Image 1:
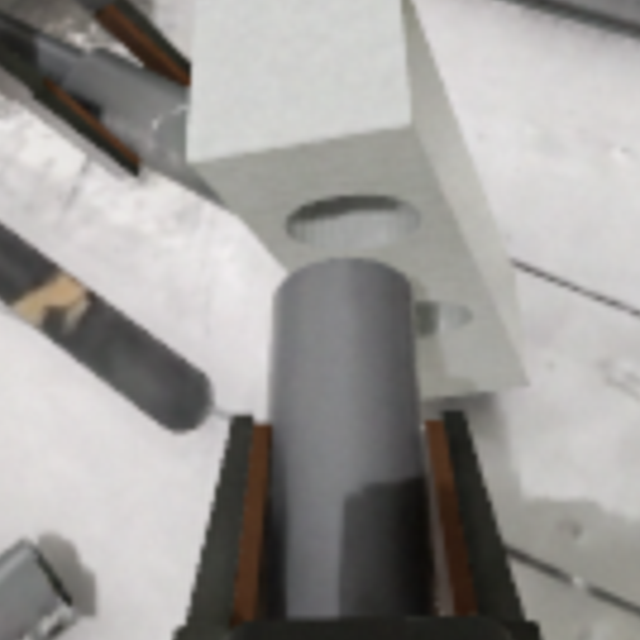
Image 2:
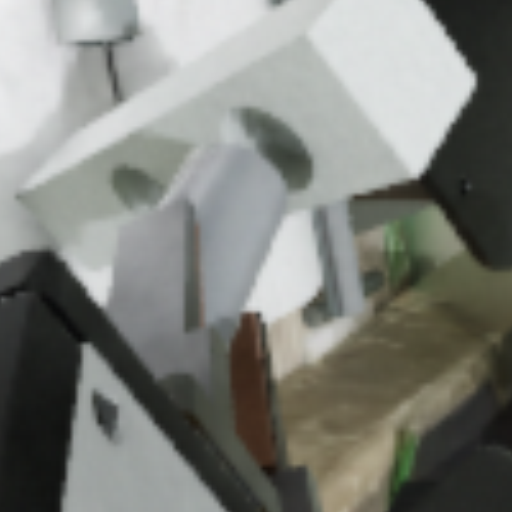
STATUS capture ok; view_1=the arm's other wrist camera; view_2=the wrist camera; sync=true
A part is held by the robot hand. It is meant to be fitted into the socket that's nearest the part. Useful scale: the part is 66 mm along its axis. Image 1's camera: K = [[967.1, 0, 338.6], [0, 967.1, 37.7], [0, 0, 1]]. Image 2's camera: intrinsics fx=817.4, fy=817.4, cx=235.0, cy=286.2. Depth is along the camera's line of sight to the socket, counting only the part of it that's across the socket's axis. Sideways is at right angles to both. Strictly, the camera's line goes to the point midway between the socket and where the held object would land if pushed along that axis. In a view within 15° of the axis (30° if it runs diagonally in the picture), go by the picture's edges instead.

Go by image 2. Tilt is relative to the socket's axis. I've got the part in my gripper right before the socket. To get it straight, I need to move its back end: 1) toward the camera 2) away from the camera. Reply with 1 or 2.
2
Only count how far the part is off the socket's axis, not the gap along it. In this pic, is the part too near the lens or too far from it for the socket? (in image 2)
Too near
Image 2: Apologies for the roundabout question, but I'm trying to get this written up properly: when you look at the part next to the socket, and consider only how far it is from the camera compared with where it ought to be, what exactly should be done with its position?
Move it farther from the camera
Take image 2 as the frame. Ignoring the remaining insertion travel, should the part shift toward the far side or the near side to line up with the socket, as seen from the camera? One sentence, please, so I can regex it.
It should shift toward the far side.
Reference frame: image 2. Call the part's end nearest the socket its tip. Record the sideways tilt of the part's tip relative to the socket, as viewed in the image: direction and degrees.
Left, 8.3°
